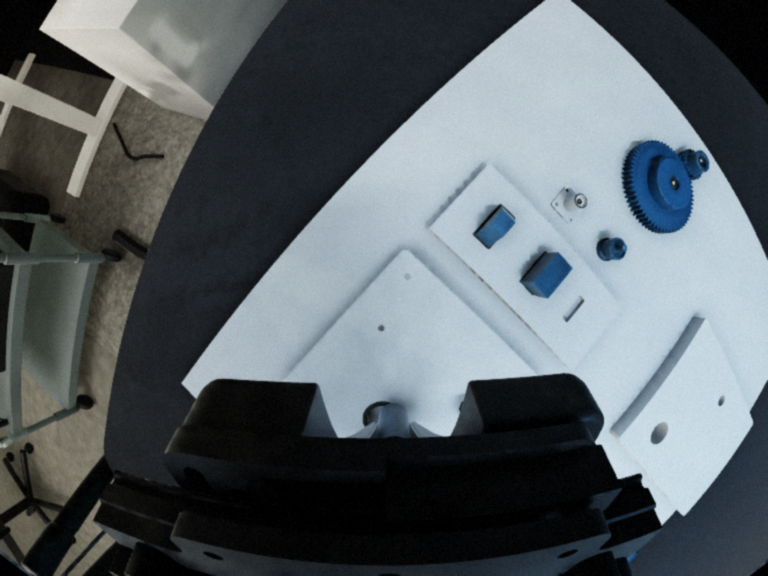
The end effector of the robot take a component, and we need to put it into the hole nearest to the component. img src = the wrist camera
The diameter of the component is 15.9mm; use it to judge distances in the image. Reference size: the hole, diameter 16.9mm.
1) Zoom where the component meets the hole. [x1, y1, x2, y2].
[330, 360, 430, 460]
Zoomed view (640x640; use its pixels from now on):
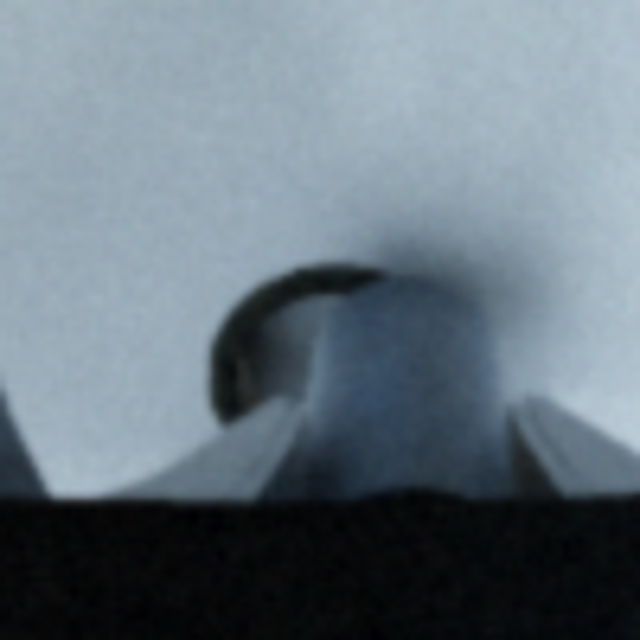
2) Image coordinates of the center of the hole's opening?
(335, 383)
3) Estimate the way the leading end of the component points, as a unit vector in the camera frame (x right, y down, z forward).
[0.02, 0.04, 1.00]
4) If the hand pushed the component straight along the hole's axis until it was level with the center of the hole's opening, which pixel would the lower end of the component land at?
(407, 344)
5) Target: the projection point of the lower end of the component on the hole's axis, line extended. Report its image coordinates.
(333, 402)
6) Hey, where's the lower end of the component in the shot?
(407, 362)
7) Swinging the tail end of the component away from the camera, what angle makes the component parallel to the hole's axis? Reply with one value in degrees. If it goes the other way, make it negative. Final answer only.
5.8
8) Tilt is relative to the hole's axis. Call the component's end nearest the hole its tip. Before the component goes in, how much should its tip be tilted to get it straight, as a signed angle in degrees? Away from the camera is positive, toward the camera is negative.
-5.8°
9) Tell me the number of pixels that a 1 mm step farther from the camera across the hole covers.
10.3
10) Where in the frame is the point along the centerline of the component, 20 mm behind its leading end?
(408, 444)
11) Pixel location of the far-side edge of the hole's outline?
(332, 469)
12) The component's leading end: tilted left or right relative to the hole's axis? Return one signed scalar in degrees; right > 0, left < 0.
-0.1
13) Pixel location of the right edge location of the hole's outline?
(434, 387)
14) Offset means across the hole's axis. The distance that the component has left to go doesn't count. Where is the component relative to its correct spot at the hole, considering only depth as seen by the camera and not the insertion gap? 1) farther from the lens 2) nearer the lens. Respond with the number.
2
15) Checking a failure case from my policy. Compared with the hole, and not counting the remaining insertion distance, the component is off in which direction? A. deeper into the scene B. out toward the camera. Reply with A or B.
B
